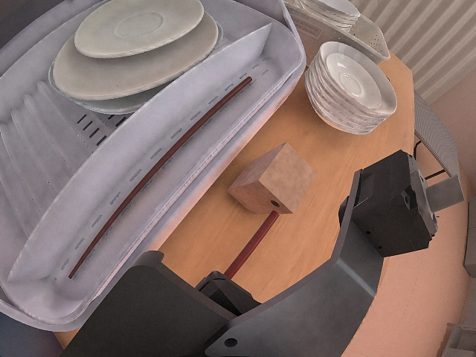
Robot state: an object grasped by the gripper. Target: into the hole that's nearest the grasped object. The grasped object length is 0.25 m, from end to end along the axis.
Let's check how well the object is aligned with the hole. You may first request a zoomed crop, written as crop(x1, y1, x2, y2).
crop(220, 150, 320, 250)
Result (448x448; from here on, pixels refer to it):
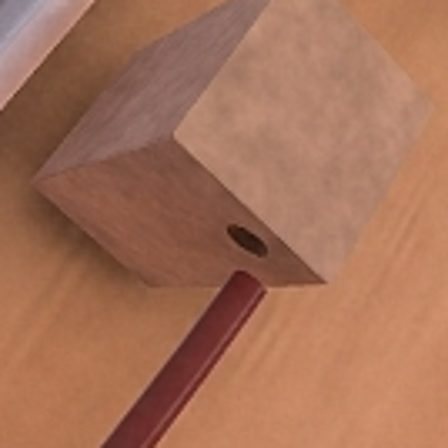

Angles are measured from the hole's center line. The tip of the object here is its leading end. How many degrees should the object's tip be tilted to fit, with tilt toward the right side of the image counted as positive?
-2°

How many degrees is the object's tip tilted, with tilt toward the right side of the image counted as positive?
2°

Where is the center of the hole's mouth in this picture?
(247, 240)

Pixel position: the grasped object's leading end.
(250, 282)

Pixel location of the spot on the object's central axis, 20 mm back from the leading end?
(176, 382)

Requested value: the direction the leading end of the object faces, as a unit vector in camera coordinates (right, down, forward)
[0.61, -0.72, 0.34]

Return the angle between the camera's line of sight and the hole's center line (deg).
69

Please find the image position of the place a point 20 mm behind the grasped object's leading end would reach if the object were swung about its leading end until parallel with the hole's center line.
(180, 385)

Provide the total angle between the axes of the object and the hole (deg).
2
